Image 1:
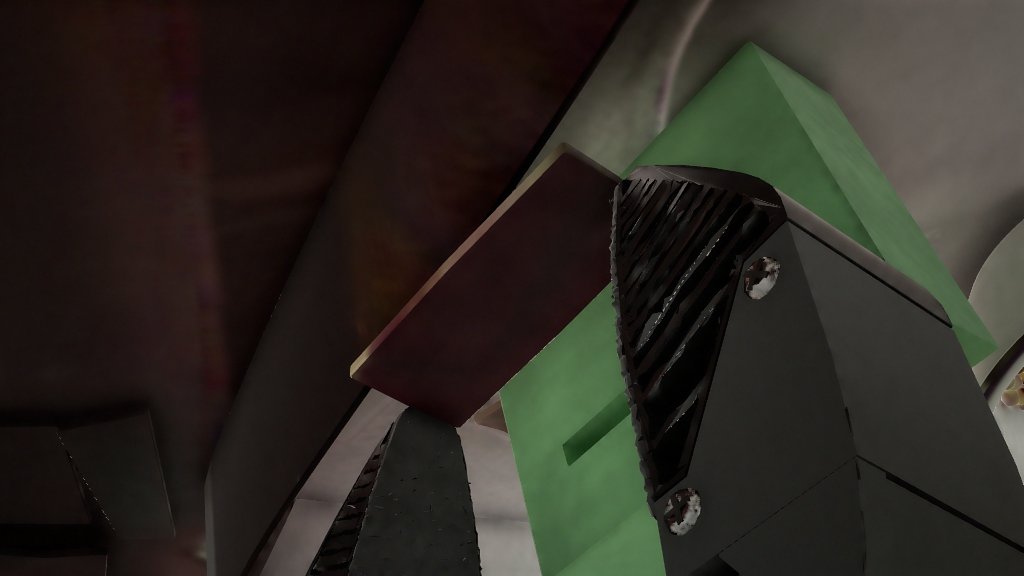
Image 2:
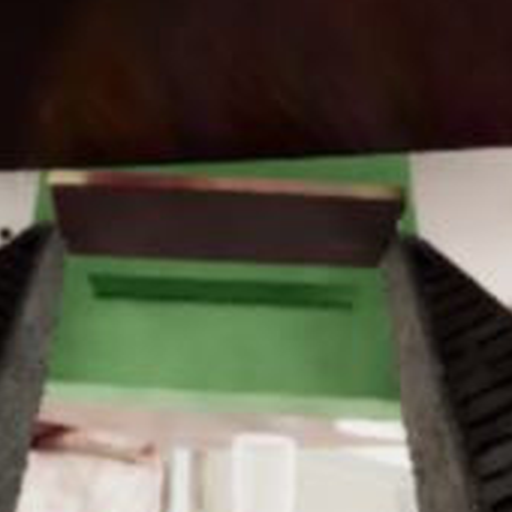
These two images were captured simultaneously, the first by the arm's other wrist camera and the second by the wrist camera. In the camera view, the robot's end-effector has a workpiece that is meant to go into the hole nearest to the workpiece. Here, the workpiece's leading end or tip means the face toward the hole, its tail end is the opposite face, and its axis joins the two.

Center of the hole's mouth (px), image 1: (668, 365)
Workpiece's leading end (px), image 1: (558, 331)
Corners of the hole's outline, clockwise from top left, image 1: (562, 445), (783, 248), (795, 270), (568, 467)
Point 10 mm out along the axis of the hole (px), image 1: (630, 350)
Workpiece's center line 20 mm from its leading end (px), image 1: (464, 280)
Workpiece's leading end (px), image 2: (219, 258)
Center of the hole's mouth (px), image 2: (220, 291)
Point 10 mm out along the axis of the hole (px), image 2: (220, 277)
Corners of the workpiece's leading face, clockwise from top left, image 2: (70, 244), (375, 260), (376, 272), (68, 255)
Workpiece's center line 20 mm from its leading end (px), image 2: (221, 197)
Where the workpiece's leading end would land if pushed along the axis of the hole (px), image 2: (220, 301)
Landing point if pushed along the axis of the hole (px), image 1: (672, 374)

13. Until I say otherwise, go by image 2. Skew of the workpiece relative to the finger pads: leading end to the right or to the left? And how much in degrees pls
Left, 1.6°

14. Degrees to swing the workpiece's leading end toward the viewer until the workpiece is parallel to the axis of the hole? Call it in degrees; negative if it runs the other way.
-10.2

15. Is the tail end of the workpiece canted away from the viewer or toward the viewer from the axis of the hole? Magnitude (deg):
Away, 10.2°

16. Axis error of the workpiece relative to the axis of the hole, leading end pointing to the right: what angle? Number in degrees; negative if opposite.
-1.5

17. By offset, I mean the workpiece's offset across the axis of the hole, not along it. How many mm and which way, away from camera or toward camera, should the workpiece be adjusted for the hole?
2.3 mm away from the camera.

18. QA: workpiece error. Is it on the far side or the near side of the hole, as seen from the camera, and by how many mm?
Near side, 2.3 mm

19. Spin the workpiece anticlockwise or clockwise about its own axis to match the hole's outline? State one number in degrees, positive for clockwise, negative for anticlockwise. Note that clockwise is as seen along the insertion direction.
-0.5

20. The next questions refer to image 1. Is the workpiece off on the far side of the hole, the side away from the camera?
No

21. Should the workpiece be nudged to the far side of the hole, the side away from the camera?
Yes
